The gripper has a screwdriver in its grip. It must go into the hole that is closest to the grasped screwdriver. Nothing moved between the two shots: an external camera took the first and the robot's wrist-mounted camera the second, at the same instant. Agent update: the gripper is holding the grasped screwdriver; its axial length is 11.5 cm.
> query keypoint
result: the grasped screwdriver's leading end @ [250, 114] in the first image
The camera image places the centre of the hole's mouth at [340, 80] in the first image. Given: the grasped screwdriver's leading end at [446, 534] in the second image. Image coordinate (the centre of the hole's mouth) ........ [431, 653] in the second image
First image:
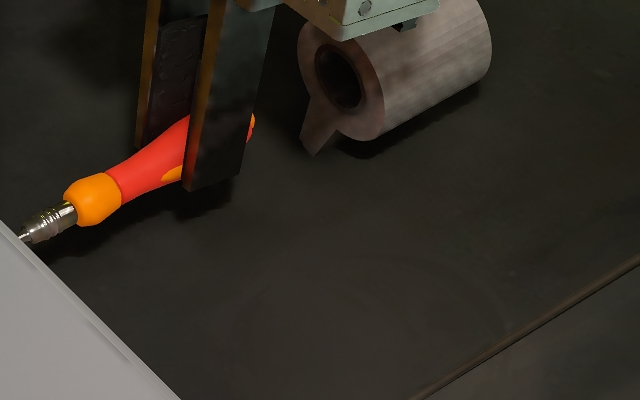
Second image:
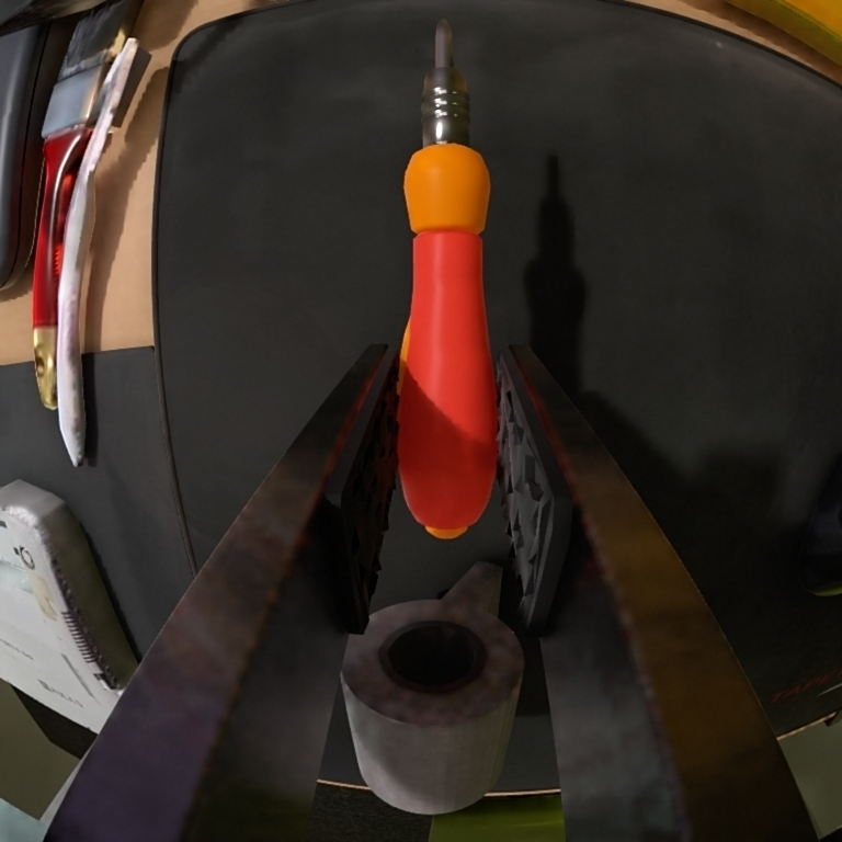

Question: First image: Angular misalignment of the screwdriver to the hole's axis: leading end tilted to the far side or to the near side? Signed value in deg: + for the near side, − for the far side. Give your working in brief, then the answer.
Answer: If it were straight, the screwdriver would be seen about 61° from end-on
It's seen about 62° from end-on
Its back end leans 62 - 61 = 1° to the far side, so its leading end points to the near side
=> +1
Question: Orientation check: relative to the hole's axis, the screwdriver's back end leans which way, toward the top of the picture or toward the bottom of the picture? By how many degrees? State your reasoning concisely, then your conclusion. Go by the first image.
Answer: Leading end at [250, 114]
50 mm back along its center line: [141, 173]
If it were straight, that would be at [141, 173]
The difference has a component of 0.3 px toward the bottom of the picture
At about 2.82 px/mm, that's 0.3 / 2.82 = 0.1 mm
Its back end leans asin(0.1 / 50) = 0° that way
=> 0°
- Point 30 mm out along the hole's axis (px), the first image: [278, 113]
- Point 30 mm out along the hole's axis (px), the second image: [431, 566]
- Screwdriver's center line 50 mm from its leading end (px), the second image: [448, 299]
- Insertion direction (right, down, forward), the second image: [0.01, 0.97, 0.26]
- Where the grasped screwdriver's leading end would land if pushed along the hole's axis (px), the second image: [443, 661]
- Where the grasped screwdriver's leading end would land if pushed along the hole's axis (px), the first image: [334, 70]
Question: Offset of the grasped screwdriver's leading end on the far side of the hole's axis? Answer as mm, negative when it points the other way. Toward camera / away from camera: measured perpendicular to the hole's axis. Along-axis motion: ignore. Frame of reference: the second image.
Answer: -3.0
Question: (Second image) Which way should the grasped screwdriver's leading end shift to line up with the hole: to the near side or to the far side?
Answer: Far side
